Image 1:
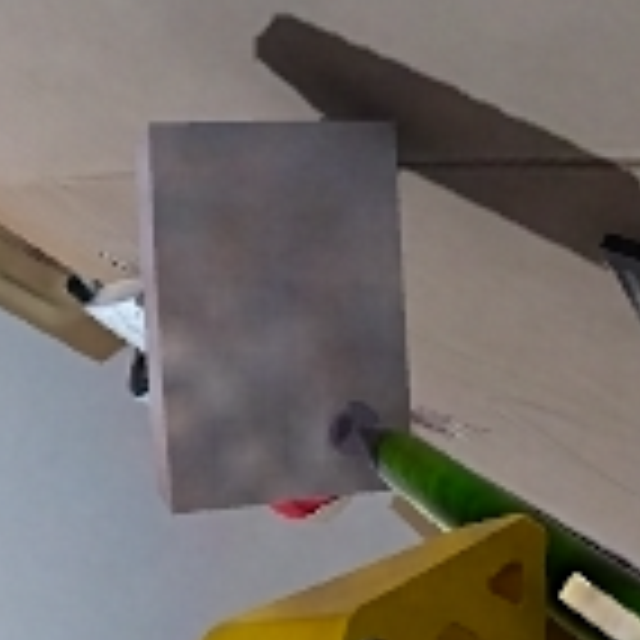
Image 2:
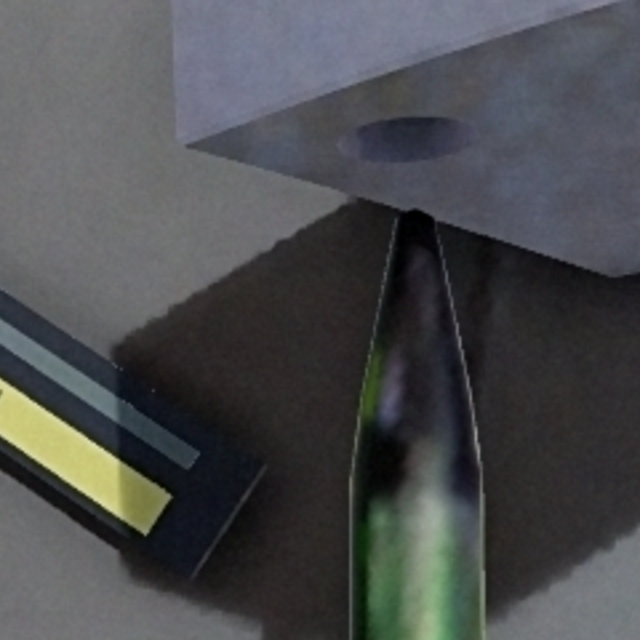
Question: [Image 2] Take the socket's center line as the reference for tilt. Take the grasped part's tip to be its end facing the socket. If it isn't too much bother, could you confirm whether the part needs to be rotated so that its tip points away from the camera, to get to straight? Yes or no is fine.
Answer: No

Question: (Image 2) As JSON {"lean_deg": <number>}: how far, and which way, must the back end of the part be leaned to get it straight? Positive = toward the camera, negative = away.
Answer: {"lean_deg": -6}

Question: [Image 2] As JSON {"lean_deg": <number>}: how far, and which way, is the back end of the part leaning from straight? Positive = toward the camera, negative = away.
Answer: {"lean_deg": 6}

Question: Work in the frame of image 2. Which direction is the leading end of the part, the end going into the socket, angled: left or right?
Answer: right
